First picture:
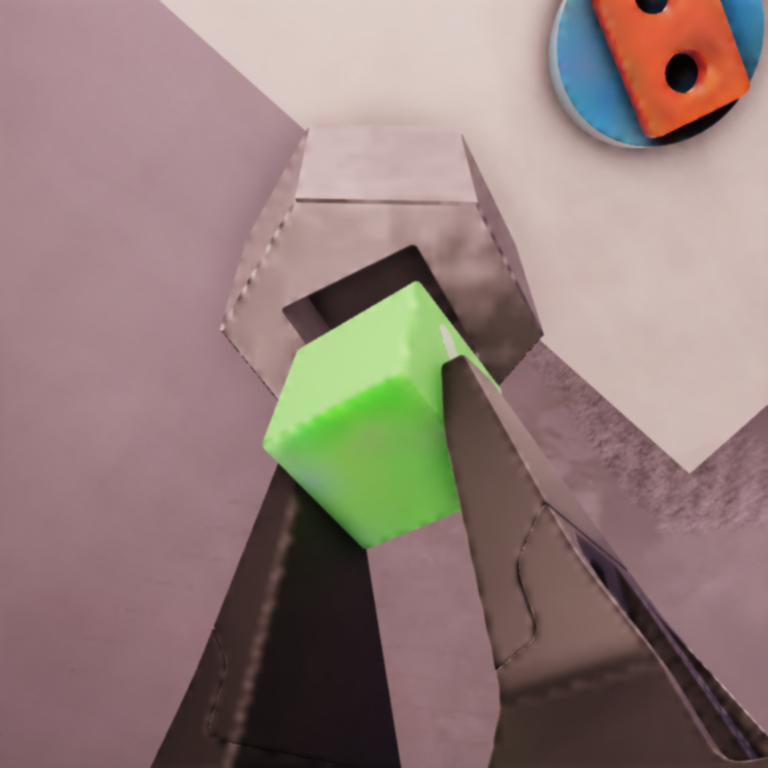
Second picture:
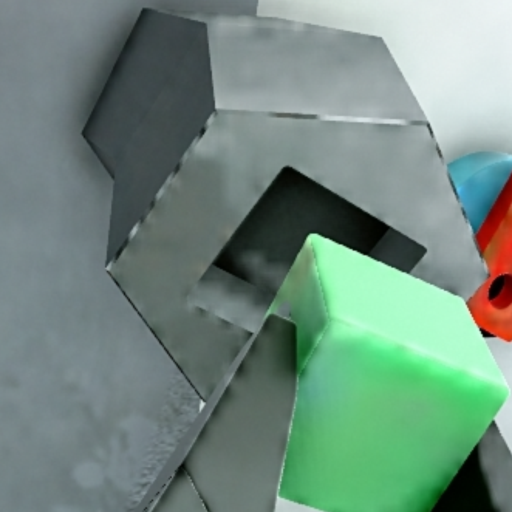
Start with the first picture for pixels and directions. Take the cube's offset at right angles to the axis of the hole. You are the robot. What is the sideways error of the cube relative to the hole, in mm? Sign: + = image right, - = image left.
+3.0 mm

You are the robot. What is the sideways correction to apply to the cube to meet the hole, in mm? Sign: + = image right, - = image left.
-3.0 mm

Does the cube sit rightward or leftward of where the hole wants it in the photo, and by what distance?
Rightward, 3.0 mm

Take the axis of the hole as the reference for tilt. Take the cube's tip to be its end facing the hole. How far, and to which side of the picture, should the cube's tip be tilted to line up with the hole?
7° to the left

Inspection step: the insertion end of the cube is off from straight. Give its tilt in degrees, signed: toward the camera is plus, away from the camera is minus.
-2°

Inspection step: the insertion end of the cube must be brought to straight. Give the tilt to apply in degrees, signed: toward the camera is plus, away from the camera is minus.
2°

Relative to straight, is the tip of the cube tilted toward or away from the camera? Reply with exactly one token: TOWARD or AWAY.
AWAY

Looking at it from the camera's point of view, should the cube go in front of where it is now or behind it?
behind

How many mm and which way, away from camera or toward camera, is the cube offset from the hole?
3.2 mm toward the camera.

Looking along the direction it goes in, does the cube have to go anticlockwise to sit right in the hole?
No

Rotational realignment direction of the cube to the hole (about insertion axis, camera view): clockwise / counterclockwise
clockwise
